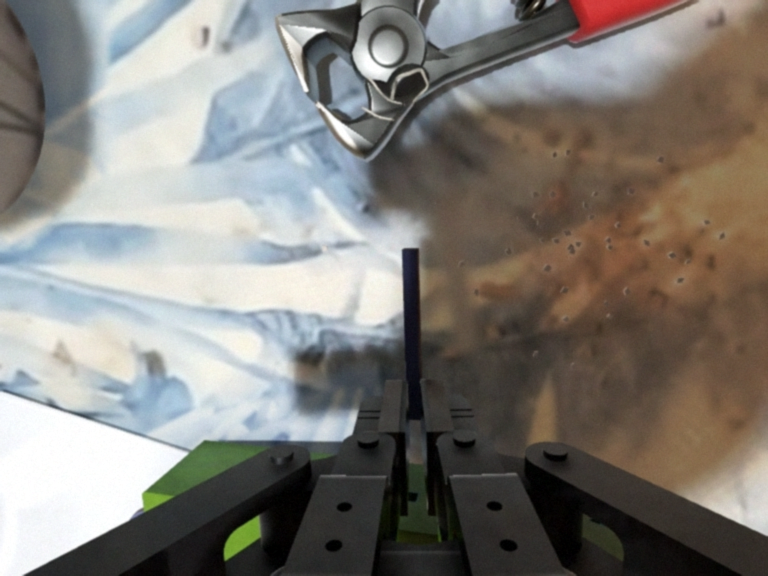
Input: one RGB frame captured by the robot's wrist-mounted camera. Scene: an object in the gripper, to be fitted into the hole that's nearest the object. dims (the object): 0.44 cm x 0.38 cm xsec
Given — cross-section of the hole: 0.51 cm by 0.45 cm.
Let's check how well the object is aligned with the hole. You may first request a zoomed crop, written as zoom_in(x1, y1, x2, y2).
zoom_in(330, 320, 540, 530)
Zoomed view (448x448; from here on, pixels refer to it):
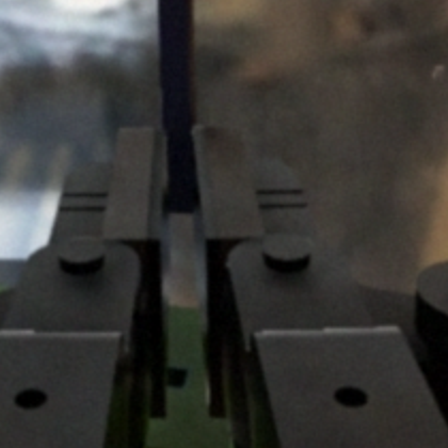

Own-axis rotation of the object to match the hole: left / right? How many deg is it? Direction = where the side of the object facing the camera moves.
1° left

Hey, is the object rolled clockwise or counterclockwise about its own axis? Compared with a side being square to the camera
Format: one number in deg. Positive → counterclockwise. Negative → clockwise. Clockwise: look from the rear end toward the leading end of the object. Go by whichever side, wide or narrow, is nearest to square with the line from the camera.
-11

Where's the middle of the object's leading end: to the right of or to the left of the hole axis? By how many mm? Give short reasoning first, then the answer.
Leading end at x=180, y=208, hole at x=168, y=376
Gap along the axis ≈ 25.3 mm
Pushed straight in, it lands at x=182, y=365
Its miss has a component of 14.4 px right
Scale that way ≈ 6.8 px/mm
Offset = 14.4 / 6.8 = 2.1 mm
Answer: 2.1 mm right

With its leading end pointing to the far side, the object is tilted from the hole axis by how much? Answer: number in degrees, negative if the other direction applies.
-1

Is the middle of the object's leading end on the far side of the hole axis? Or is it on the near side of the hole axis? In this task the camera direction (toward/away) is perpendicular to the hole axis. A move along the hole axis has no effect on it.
far side

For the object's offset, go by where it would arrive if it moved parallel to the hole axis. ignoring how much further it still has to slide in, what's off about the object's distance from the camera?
it's too far

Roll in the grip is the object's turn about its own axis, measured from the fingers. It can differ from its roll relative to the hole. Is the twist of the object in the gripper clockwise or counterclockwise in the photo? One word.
clockwise

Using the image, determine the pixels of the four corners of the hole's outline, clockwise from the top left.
x=154, y=365, x=188, y=369, x=183, y=388, x=148, y=383

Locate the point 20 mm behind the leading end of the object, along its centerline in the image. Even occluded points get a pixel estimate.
x=177, y=75

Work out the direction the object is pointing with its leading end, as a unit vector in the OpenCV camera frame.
[0.04, 0.98, 0.20]

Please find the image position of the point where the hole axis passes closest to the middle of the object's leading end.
x=165, y=217

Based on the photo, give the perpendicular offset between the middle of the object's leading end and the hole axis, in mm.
3.4
